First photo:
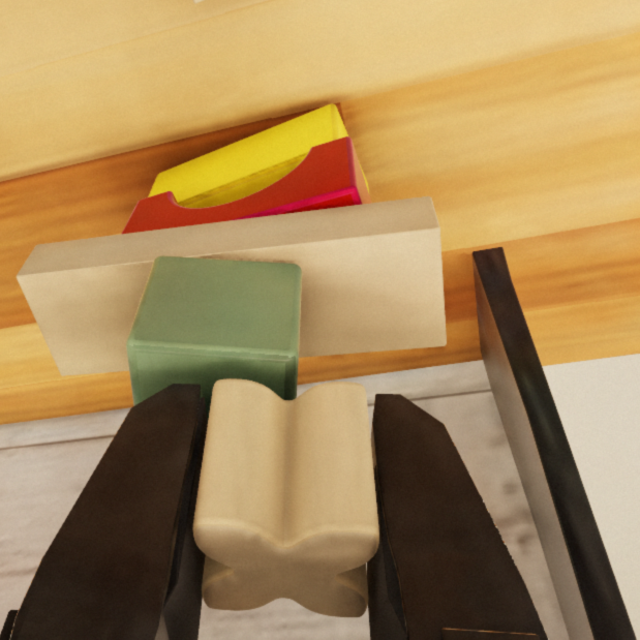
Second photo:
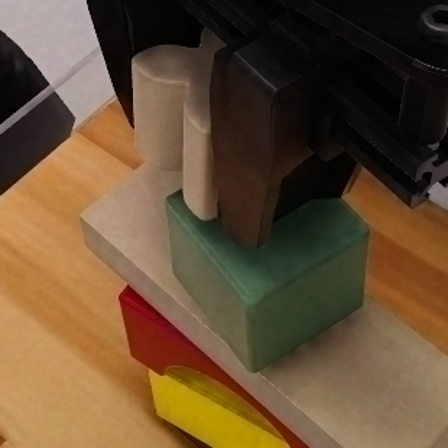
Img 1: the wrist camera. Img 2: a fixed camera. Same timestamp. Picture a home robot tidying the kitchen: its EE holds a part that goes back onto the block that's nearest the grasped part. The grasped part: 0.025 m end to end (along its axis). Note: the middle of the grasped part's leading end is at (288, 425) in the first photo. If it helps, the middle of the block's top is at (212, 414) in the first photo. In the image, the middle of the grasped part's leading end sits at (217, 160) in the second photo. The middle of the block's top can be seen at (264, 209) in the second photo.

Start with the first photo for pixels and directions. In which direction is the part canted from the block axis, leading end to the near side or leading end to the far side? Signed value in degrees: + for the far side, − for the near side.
-5

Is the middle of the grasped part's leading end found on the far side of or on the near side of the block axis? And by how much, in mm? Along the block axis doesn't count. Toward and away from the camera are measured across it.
Near side, 2.8 mm

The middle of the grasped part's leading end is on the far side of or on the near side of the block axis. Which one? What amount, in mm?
Near side, 2.8 mm

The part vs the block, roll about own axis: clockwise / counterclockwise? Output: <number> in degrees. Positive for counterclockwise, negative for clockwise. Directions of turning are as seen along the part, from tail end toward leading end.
+1
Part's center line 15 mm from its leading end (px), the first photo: (285, 508)
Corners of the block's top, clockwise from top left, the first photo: (124, 346), (298, 357), (291, 474), (139, 462)
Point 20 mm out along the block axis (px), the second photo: (264, 143)
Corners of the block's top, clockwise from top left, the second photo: (161, 195), (280, 129), (373, 224), (246, 300)
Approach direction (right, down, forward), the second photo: [0.11, 0.67, 0.74]
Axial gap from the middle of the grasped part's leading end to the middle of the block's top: 3.0 mm
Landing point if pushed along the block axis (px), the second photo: (217, 169)
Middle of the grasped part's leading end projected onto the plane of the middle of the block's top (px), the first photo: (288, 412)

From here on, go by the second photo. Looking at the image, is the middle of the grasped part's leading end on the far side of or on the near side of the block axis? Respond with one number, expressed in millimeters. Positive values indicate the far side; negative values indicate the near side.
+10.0

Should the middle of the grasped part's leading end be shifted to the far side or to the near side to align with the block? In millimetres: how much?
Near side, 10.0 mm
